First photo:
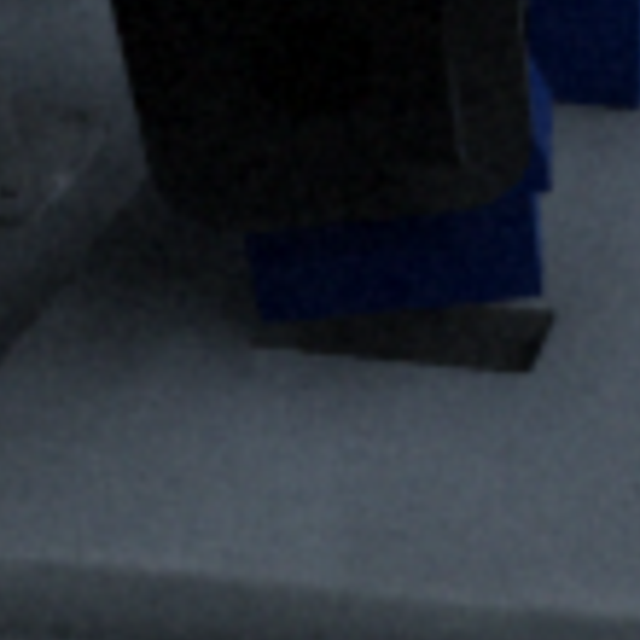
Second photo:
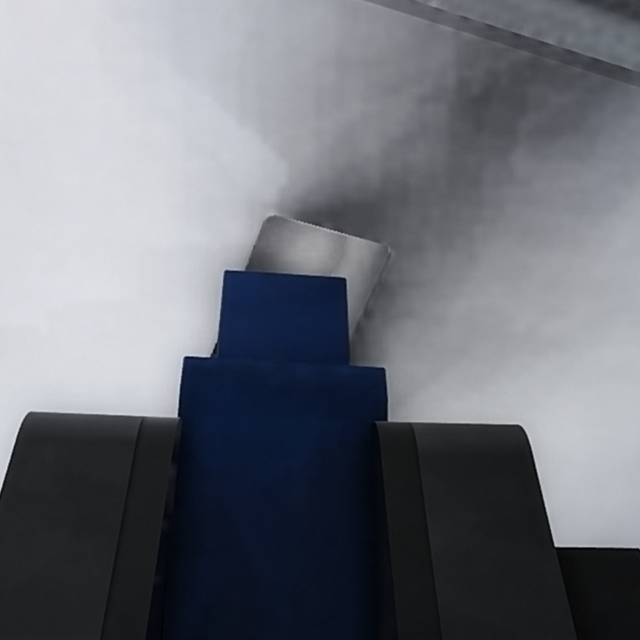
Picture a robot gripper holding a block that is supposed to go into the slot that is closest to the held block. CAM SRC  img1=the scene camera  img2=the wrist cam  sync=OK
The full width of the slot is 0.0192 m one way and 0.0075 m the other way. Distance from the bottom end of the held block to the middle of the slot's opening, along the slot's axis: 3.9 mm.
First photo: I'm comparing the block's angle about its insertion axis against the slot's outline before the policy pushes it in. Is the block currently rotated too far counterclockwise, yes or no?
Yes.
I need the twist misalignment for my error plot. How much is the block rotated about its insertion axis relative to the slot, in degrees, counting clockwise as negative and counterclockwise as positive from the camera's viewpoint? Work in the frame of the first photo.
13°
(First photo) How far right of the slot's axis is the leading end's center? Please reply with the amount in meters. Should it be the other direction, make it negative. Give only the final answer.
0.0003
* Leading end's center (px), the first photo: (406, 281)
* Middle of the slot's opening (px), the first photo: (404, 327)
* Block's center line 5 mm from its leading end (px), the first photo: (397, 221)
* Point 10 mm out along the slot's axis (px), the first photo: (397, 208)
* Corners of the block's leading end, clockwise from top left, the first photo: (272, 266), (543, 242), (543, 297), (260, 324)
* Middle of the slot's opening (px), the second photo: (275, 355)
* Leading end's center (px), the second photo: (273, 405)
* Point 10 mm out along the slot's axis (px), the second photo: (271, 480)
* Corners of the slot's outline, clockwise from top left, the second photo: (261, 216), (387, 249), (288, 477), (174, 452)
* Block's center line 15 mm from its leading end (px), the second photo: (267, 607)
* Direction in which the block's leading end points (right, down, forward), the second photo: [-0.04, -0.49, 0.87]
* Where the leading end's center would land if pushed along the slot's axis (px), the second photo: (275, 360)
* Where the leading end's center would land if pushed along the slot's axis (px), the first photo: (409, 327)
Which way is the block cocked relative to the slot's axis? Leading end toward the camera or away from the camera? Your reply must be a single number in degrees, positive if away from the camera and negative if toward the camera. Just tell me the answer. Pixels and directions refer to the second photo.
4
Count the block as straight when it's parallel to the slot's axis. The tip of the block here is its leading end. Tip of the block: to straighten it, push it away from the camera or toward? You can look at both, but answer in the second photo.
Toward
